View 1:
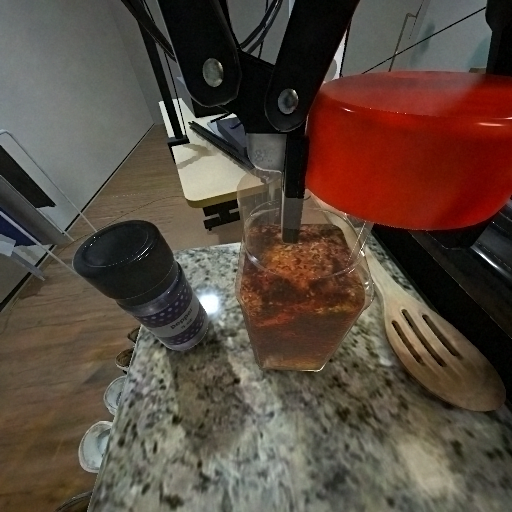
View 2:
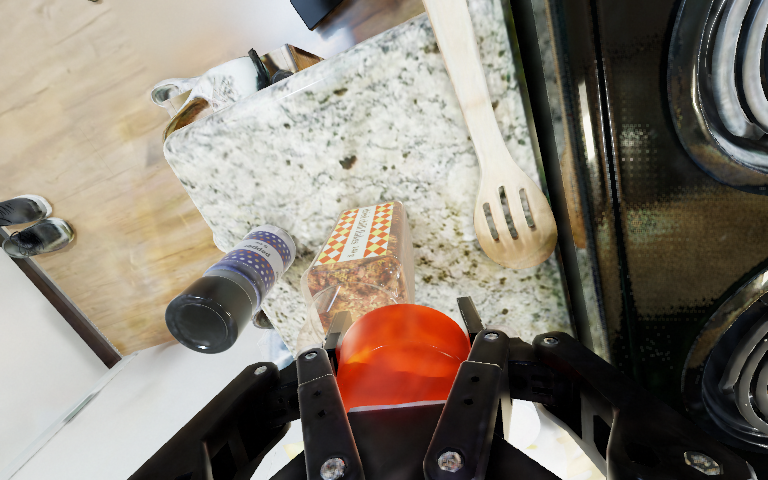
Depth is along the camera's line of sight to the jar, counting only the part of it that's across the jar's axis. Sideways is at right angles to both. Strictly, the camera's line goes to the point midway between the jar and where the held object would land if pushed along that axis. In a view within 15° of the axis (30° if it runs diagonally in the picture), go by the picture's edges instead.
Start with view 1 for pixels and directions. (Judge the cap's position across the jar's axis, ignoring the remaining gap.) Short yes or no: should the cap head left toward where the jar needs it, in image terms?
Yes
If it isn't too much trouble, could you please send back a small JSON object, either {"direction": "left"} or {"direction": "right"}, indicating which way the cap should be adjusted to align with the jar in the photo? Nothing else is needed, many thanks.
{"direction": "left"}
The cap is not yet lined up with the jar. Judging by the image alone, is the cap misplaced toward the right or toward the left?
Toward the right
